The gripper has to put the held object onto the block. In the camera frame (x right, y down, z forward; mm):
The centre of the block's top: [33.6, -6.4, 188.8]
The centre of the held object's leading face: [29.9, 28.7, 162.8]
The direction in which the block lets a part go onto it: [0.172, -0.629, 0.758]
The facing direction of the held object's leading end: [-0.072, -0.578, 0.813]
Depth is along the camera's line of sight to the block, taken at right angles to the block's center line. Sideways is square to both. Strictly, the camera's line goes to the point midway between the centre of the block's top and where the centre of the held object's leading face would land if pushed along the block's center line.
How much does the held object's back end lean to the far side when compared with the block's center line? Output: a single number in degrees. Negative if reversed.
-3
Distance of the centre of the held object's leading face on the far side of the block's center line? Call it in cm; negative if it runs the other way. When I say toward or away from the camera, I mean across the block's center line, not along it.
1.07
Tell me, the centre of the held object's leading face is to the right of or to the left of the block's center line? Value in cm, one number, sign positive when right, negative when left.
0.28
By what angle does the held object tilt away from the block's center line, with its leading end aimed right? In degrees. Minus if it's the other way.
-14
